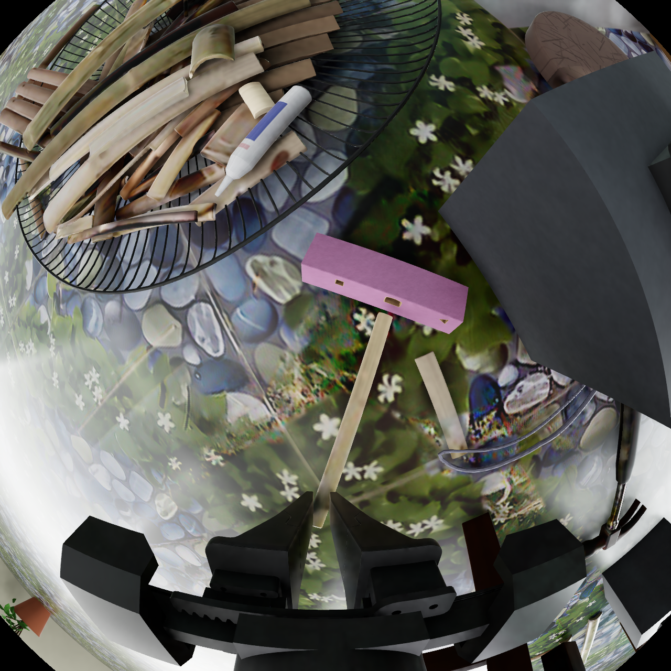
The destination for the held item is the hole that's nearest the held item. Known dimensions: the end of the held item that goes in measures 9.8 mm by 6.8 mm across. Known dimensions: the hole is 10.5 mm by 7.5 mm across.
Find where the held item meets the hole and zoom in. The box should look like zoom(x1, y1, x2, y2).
zoom(350, 280, 450, 380)
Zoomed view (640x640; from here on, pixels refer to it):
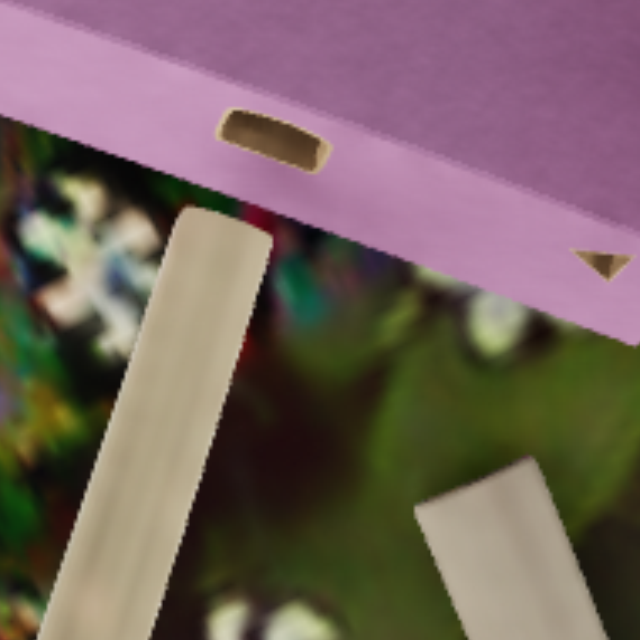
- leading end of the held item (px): [226, 225]
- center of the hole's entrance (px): [274, 138]
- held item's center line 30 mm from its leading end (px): [143, 493]
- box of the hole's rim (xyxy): [219, 110, 327, 169]
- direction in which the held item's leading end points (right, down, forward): [0.33, -0.88, 0.35]
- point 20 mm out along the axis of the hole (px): [221, 312]
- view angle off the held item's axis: 62.9°
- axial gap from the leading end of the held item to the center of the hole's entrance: 7.9 mm
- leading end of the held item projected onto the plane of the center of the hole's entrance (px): [246, 160]
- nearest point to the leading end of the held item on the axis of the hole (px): [254, 205]
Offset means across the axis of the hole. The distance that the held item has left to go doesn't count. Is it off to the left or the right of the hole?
left
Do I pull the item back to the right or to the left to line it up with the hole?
right
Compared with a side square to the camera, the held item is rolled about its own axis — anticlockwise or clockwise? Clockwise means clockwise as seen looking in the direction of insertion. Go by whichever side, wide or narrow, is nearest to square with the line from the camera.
clockwise
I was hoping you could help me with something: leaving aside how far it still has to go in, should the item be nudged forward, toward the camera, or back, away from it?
forward
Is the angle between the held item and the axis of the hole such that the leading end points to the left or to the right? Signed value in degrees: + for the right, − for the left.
-0.3
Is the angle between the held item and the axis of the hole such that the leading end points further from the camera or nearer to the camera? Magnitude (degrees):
further, 0.2°
